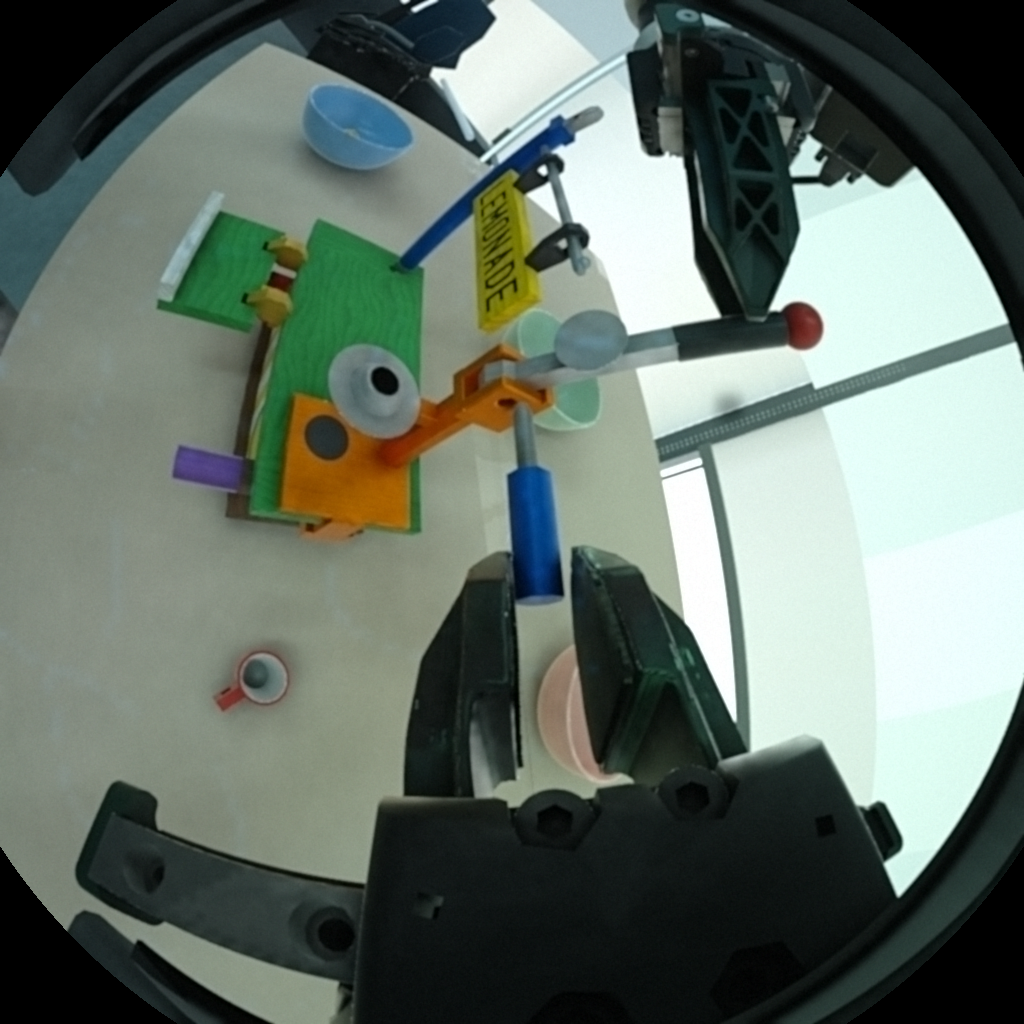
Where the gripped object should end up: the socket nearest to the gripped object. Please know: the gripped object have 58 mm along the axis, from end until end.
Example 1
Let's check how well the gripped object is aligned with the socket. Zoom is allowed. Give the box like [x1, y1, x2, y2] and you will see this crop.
[390, 270, 640, 520]
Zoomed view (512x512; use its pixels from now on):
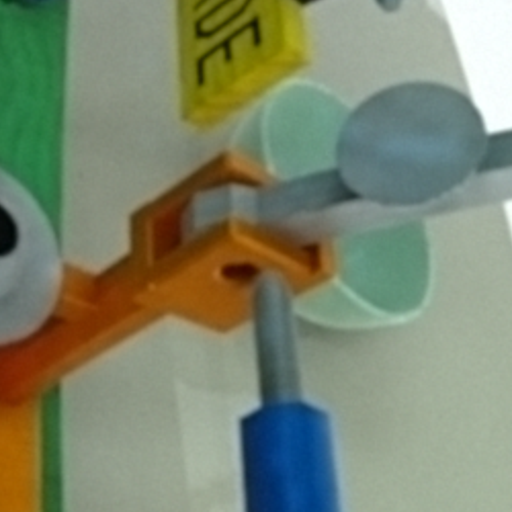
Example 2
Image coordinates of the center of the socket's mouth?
(238, 274)
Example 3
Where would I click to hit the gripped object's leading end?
(269, 277)
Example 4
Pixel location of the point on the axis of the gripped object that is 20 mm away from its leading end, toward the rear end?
(281, 394)
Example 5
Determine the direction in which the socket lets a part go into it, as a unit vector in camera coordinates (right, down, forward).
[-0.07, -0.96, 0.26]
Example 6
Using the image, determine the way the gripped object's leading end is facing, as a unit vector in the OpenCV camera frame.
[-0.06, -0.91, 0.40]
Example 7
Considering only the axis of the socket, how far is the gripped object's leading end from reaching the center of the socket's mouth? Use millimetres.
9.7 mm
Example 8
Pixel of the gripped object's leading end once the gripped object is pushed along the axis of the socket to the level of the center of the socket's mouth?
(264, 222)
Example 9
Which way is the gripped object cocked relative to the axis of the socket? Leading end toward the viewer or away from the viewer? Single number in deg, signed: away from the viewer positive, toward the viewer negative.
9
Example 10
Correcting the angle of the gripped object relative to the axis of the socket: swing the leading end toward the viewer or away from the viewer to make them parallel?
toward
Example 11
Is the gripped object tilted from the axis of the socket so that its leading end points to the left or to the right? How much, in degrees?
0 degrees
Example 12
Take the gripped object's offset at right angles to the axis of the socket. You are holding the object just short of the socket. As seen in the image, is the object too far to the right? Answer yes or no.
Yes
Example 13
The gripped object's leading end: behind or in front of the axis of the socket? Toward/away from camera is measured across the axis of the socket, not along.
in front
